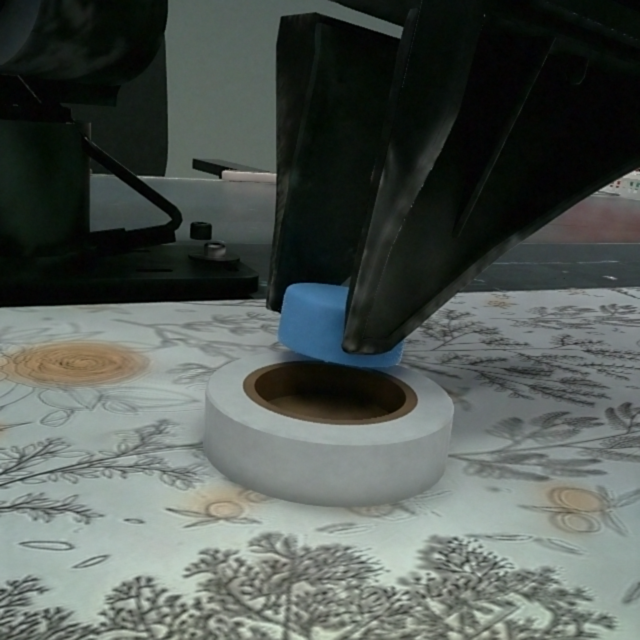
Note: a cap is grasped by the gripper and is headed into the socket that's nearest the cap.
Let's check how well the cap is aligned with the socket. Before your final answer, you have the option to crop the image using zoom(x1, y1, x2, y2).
zoom(200, 200, 450, 450)
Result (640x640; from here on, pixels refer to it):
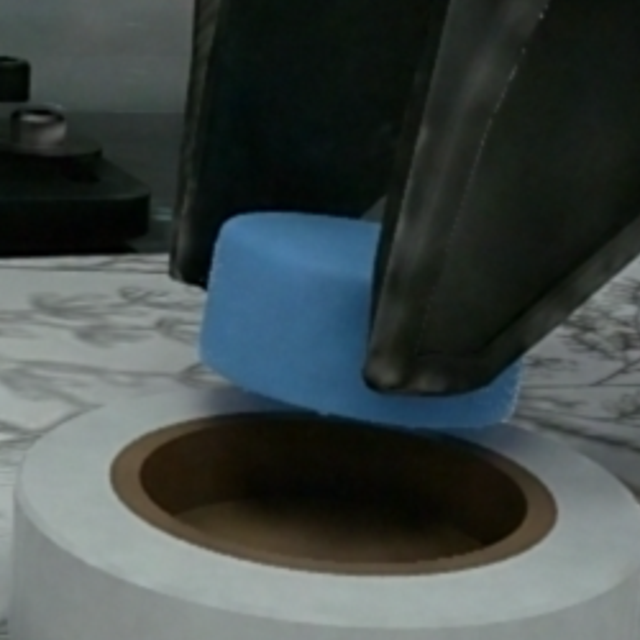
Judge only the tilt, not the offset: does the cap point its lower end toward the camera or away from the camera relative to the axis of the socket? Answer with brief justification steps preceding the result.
If it were straight, the cap would be seen about 72° from end-on
It's seen about 77° from end-on
Its tail end leans 77 - 72 = 5° away from the camera, so its lower end points toward the camera
=> toward
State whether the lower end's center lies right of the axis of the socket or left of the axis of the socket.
right
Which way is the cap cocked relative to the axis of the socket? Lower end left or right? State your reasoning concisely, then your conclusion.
Lower end at [355, 380]
10 mm back along its center line: [373, 284]
If it were straight, that would be at [364, 285]
The difference has a component of 8.8 px right
At about 10.01 px/mm, that's 8.8 / 10.01 = 0.9 mm
Its tail end leans asin(0.9 / 10) = 5° that way, so its lower end points left
=> left
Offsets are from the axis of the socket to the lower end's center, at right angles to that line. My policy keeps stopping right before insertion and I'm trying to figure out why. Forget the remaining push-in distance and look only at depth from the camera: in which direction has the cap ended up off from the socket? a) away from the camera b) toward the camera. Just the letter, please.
a
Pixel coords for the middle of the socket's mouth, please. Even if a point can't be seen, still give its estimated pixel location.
[333, 484]
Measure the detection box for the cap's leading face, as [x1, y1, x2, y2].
[196, 336, 513, 431]
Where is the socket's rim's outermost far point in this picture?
[340, 422]
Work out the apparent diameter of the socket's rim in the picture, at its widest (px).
389 px
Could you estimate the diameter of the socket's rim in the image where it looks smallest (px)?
140 px
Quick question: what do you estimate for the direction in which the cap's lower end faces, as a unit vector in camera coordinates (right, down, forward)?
[-0.17, 0.96, 0.20]
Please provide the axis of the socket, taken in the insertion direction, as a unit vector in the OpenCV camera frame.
[-0.08, 0.96, 0.27]
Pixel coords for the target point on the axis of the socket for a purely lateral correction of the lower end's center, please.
[337, 443]
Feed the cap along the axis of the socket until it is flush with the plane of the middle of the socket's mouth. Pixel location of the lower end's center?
[351, 418]
